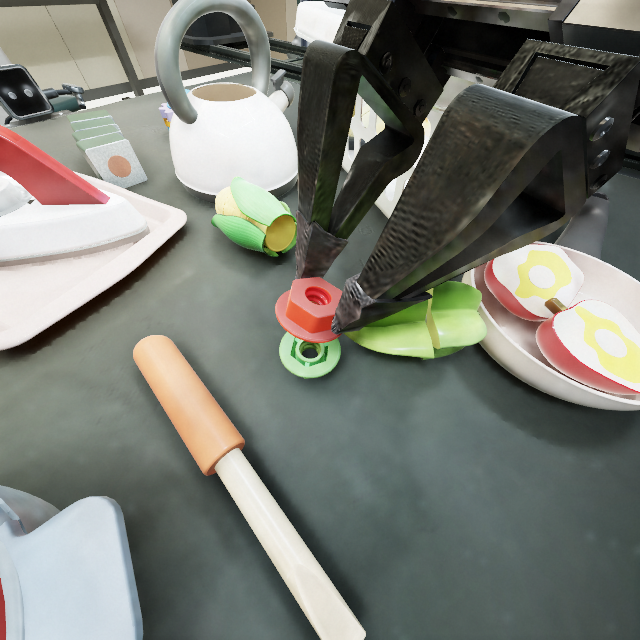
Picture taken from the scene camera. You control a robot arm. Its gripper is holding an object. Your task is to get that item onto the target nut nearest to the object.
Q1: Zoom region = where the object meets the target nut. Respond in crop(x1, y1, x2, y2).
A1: crop(240, 240, 400, 400)
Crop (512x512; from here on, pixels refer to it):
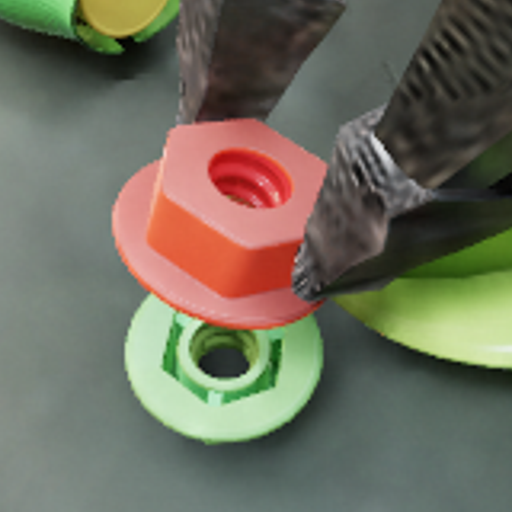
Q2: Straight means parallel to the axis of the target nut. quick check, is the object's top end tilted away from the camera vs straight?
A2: yes
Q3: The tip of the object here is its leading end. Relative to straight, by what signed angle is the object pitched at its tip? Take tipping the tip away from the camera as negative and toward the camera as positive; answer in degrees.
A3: +9°
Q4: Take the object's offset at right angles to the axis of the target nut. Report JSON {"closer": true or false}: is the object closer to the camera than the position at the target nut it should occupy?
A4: {"closer": false}
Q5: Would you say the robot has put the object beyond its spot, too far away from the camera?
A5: Yes
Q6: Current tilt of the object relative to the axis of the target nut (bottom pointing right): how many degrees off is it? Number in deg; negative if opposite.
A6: -13
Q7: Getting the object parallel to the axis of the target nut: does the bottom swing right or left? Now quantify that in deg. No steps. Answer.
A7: right, 13°
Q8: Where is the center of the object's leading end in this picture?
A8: (227, 240)
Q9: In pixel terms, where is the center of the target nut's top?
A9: (224, 344)
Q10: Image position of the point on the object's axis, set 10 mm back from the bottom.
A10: (245, 192)
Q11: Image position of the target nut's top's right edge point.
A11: (324, 347)
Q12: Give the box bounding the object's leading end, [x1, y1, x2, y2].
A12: [111, 162, 335, 333]
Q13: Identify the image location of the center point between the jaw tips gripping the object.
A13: (249, 210)
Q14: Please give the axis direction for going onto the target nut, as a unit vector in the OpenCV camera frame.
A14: [-0.05, 0.57, 0.82]
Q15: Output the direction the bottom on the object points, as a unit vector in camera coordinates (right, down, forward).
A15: [-0.28, 0.66, 0.70]
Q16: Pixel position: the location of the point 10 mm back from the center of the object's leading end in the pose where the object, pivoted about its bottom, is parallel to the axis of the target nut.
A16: (228, 198)
